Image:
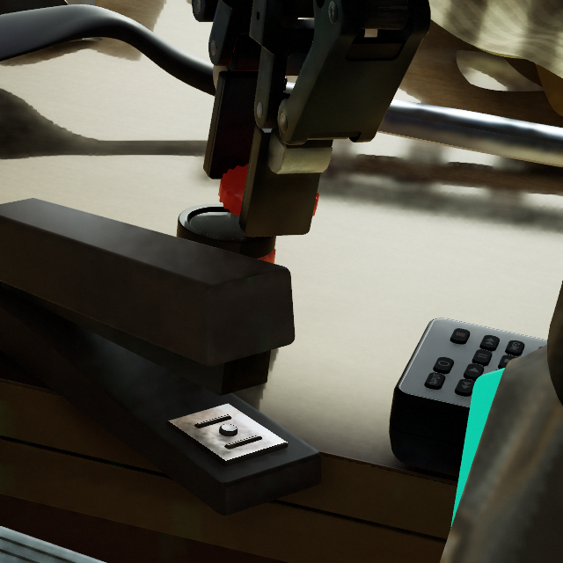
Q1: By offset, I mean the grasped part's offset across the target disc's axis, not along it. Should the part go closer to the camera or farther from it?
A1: Closer
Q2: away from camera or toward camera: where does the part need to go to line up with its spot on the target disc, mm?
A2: toward camera, 5 mm
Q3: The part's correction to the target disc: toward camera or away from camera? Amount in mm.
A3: Toward camera, 5 mm.
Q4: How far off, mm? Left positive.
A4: -12 mm
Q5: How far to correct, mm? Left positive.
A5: 12 mm
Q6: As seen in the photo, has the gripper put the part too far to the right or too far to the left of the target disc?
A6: It has put it too far to the right.
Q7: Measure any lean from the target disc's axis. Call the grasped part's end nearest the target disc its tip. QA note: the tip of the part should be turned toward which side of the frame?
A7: Right
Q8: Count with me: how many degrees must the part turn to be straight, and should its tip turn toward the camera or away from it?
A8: 6 degrees, toward the camera.
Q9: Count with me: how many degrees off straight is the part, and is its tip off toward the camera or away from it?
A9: 6 degrees, away from the camera.
